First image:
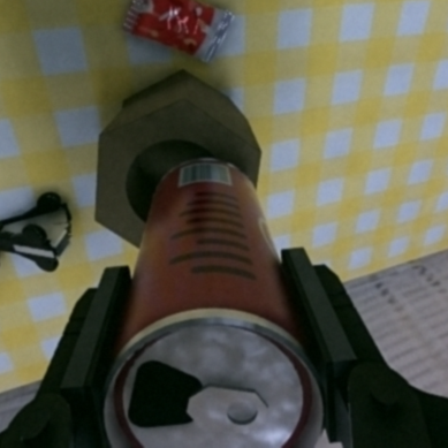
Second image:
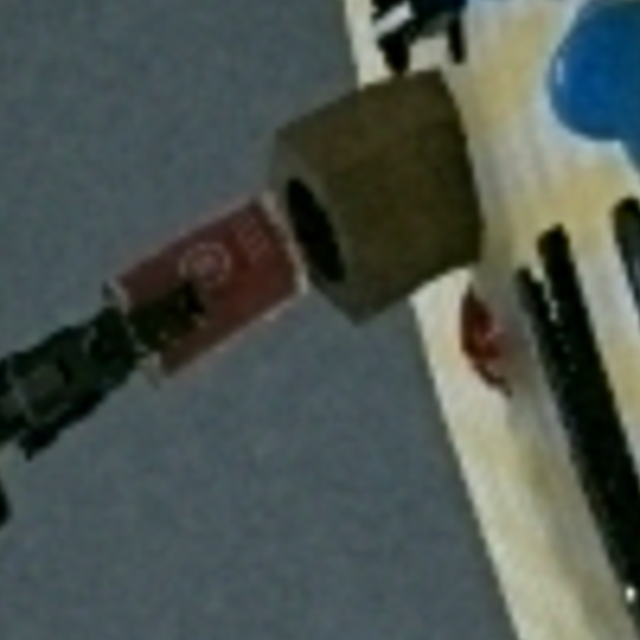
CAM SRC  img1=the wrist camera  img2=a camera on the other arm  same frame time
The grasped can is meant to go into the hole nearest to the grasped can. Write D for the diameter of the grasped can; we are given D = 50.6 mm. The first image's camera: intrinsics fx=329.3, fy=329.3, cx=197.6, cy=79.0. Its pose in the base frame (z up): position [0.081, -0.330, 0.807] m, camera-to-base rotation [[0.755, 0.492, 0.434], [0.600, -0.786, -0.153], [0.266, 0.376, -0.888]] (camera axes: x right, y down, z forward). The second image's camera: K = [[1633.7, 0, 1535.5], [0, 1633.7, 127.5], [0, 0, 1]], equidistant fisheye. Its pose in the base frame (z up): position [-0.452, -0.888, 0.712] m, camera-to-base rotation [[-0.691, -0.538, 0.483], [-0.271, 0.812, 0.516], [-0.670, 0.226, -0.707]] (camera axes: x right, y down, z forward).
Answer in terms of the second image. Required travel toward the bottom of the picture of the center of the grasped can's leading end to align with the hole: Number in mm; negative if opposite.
2.5
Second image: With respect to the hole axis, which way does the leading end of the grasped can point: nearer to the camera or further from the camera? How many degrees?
Nearer, 1°
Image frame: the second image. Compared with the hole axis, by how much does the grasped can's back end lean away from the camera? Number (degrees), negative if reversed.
1
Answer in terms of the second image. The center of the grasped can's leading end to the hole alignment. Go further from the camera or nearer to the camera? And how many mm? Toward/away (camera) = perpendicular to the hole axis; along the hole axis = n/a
Nearer, 15.0 mm
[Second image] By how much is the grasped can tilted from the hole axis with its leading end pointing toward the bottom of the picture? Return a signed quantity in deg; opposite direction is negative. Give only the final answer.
-1
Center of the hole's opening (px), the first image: (176, 187)
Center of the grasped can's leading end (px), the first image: (205, 206)
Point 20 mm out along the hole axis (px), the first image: (172, 209)
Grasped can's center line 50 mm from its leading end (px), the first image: (208, 289)
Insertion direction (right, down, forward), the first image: [0.01, -0.18, 0.98]
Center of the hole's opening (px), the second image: (314, 231)
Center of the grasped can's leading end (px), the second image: (278, 244)
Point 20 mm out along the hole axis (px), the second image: (279, 251)
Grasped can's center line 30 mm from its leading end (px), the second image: (226, 275)
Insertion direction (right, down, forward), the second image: [0.39, -0.40, 0.83]
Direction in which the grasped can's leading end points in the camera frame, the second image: [0.39, -0.41, 0.82]
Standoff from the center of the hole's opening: 14.3 mm
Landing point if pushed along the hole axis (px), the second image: (303, 231)
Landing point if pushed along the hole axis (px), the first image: (205, 190)
